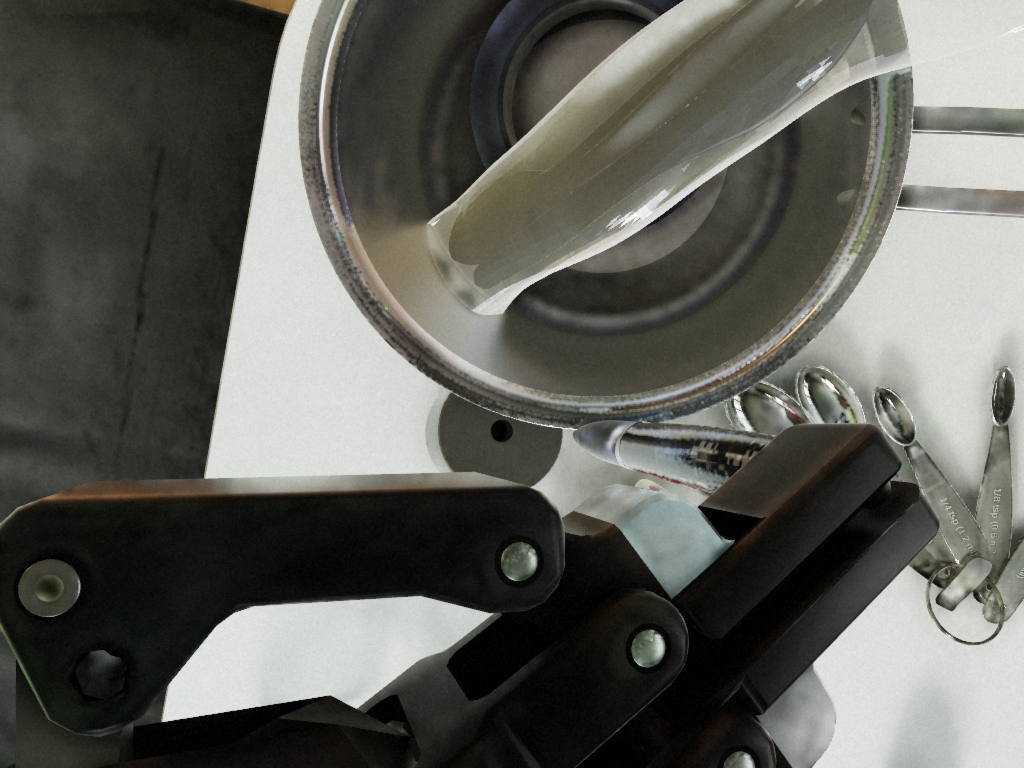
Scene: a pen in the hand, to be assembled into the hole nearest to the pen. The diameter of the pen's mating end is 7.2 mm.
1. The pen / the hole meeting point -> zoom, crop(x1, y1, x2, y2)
crop(450, 360, 610, 520)
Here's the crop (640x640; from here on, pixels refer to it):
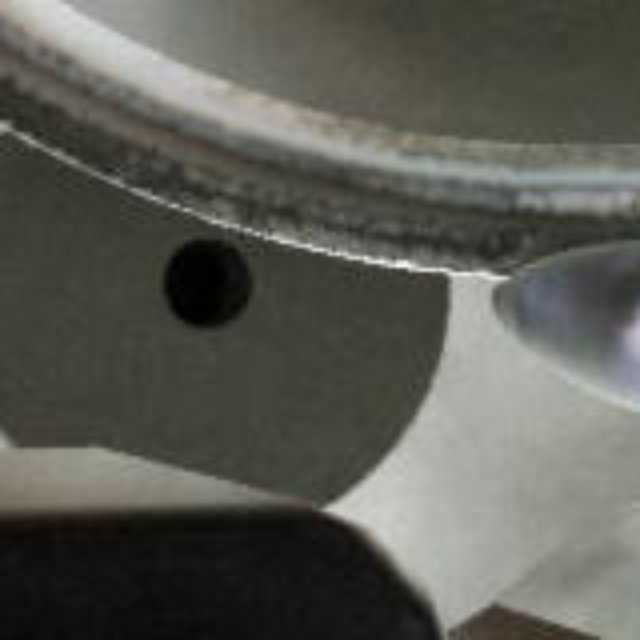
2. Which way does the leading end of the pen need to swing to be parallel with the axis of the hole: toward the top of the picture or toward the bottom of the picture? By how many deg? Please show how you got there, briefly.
Leading end at (510, 300)
20 mm back along its center line: (594, 315)
If it were straight, that would be at (602, 293)
The difference has a component of 22.1 px toward the bottom of the picture
At about 14.32 px/mm, that's 22.1 / 14.32 = 1.5 mm
Its back end leans asin(1.5 / 20) = 4° that way, so its leading end points toward the top of the picture
=> down, 4°
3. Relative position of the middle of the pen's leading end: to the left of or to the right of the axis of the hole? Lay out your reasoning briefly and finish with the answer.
Leading end at (510, 300), hole at (207, 283)
Gap along the axis ≈ 75.3 mm
Pushed straight in, it lands at (263, 318)
Its miss has a component of 55.3 px right
Scale that way ≈ 9.92 px/mm
Offset = 55.3 / 9.92 = 5.6 mm
=> right
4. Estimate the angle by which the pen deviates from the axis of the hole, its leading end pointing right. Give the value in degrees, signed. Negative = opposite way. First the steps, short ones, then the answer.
Leading end at (510, 300)
20 mm back along its center line: (594, 315)
If it were straight, that would be at (602, 293)
The difference has a component of 8.2 px left
At about 13.48 px/mm, that's 8.2 / 13.48 = 0.6 mm
Its back end leans asin(0.6 / 20) = 2° that way, so its leading end points right
=> 2
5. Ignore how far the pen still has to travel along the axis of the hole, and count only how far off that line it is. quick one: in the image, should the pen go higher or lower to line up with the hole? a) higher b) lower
a
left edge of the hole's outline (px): (163, 283)
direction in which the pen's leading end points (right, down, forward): [-0.21, 0.01, 0.98]
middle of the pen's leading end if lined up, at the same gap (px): (440, 255)
